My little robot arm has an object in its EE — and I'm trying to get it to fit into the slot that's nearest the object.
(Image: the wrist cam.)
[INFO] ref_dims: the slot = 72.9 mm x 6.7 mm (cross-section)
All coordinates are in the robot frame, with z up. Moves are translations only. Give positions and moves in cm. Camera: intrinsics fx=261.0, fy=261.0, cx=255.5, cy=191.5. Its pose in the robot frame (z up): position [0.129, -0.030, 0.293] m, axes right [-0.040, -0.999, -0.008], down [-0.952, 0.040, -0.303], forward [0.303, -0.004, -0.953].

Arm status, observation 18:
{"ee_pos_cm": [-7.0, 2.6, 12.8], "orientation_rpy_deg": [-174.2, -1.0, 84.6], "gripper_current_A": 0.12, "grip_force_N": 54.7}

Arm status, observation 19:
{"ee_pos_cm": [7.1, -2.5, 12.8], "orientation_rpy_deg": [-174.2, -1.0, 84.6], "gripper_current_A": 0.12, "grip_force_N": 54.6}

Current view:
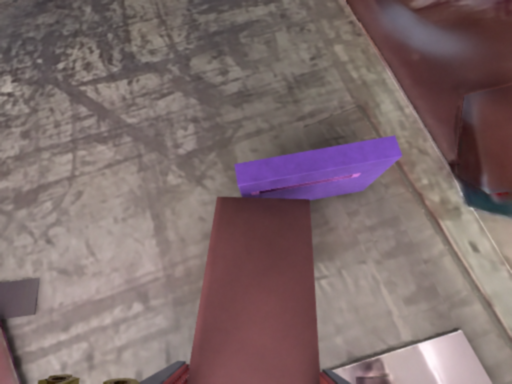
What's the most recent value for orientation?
[-174.2, -1.0, 84.6]
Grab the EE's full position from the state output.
[7.1, -2.5, 12.8]
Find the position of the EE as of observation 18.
[-7.0, 2.6, 12.8]
